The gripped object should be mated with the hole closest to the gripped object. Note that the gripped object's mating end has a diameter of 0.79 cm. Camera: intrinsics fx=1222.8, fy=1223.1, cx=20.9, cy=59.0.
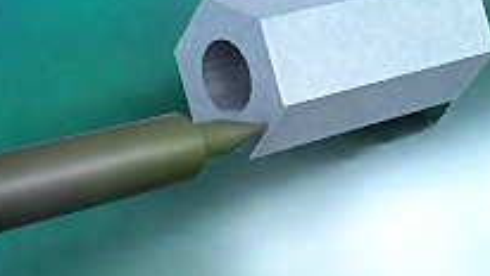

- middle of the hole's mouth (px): [225, 76]
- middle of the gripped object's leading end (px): [257, 127]
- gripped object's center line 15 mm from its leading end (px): [159, 152]
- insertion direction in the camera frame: [0.85, -0.18, 0.49]
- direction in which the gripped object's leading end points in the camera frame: [0.83, -0.15, 0.53]
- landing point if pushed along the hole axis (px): [266, 125]
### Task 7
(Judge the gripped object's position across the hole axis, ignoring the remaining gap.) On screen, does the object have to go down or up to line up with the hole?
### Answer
Up
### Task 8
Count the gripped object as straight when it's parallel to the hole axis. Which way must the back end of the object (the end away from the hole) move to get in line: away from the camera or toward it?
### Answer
Away from the camera
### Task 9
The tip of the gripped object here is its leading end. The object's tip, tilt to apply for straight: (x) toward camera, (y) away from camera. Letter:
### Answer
x
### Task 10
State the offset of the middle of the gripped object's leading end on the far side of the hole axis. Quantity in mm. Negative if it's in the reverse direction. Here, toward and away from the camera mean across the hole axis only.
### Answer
-5
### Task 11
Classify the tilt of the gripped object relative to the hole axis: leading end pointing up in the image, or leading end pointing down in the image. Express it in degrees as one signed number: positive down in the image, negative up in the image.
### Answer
1
